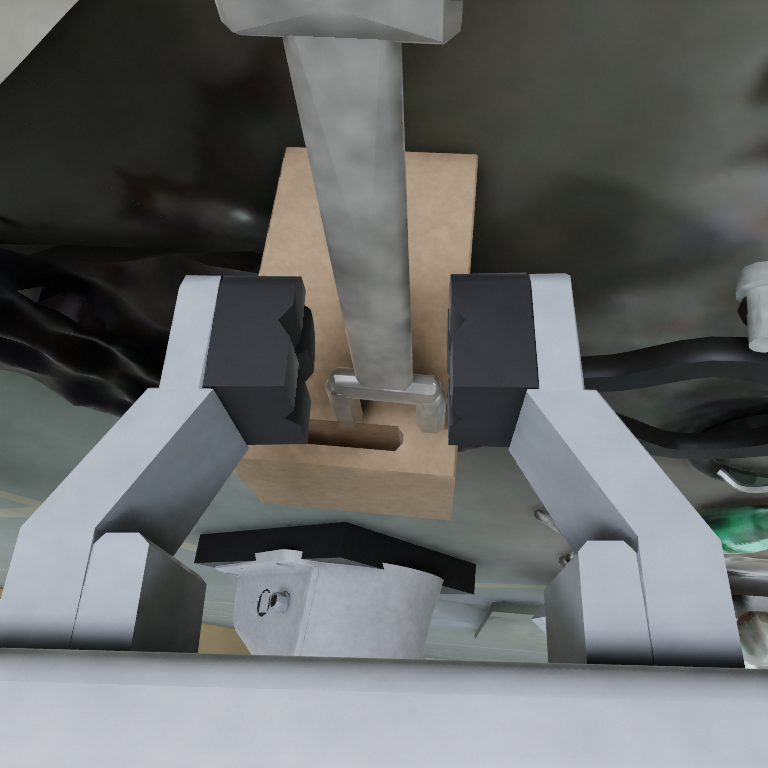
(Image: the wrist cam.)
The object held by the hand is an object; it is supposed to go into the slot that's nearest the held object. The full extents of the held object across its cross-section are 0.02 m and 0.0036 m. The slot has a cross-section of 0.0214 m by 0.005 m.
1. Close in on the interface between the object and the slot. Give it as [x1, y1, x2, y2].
[190, 190, 510, 510]
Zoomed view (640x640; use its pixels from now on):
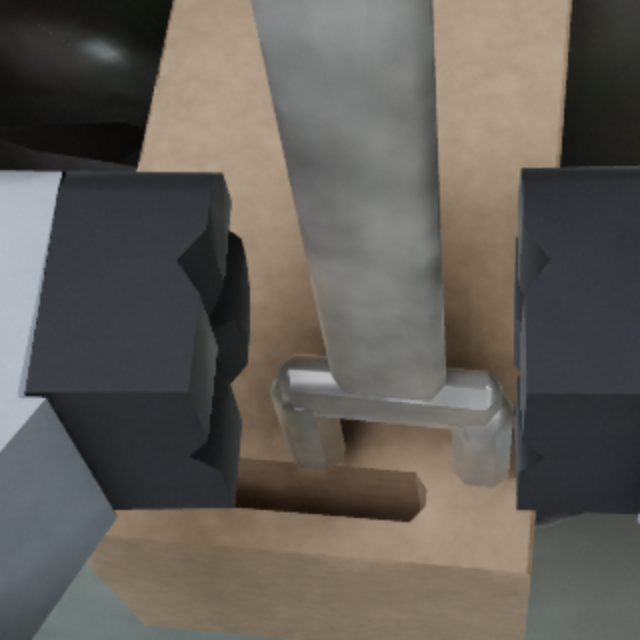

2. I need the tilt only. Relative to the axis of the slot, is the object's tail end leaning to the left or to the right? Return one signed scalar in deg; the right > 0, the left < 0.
1

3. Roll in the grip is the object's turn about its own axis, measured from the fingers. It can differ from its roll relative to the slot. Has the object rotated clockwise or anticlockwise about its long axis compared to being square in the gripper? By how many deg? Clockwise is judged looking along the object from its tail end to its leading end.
clockwise, 6 degrees

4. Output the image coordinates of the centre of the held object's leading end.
(399,463)

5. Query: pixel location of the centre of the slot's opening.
(313,488)

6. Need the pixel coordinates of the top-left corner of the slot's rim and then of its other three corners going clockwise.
(205,455), (428,473), (423,523), (197,504)

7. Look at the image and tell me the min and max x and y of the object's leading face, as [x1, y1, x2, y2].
[293, 436, 508, 492]

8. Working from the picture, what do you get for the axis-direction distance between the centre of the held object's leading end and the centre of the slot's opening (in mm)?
3.0 mm

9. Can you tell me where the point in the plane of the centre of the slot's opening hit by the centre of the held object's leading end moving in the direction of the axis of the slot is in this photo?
(401,475)
